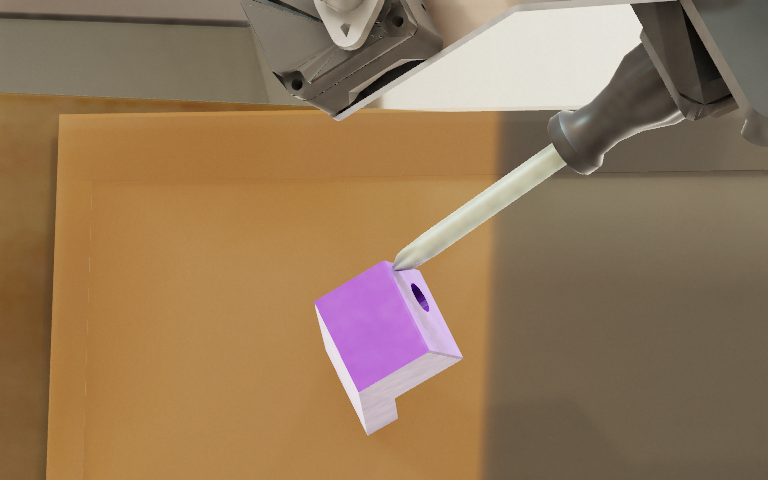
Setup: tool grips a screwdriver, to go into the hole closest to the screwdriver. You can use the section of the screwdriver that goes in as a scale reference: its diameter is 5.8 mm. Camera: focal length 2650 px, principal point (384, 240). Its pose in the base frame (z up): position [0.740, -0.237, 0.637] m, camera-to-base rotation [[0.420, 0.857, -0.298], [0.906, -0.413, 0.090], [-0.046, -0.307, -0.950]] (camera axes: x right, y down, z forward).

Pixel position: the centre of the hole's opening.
(420, 297)
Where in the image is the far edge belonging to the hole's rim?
(423, 295)
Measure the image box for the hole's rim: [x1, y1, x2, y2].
[411, 283, 429, 311]
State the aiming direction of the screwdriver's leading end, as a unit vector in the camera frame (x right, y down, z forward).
[-0.74, 0.52, 0.42]
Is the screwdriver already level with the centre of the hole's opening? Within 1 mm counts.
Yes
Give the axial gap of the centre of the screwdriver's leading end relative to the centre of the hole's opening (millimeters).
0.2 mm
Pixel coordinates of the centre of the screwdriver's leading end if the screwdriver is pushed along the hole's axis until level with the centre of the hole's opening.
(393, 269)
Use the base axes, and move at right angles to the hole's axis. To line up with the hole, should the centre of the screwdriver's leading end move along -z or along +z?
-z
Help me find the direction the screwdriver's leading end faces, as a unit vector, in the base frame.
[0.01, -0.85, -0.53]
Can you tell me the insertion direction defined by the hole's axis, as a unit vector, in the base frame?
[0.00, -0.93, -0.36]
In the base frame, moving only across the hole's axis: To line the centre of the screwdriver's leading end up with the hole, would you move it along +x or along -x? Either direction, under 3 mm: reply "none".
+x
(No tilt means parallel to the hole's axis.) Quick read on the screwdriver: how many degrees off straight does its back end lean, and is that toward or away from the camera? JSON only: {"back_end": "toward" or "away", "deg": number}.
{"back_end": "toward", "deg": 10}
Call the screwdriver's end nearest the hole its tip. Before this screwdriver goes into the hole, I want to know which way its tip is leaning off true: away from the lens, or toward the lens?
Away from the lens
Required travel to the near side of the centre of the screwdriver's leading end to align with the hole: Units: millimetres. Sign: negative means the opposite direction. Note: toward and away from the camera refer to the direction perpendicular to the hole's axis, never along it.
-7.6
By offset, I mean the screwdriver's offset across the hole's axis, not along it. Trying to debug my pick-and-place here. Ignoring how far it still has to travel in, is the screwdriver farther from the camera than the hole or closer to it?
Closer
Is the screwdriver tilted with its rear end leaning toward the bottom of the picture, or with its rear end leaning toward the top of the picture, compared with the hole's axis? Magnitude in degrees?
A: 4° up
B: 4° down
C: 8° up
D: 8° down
A
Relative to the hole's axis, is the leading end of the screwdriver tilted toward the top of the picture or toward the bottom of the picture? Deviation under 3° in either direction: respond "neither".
Down
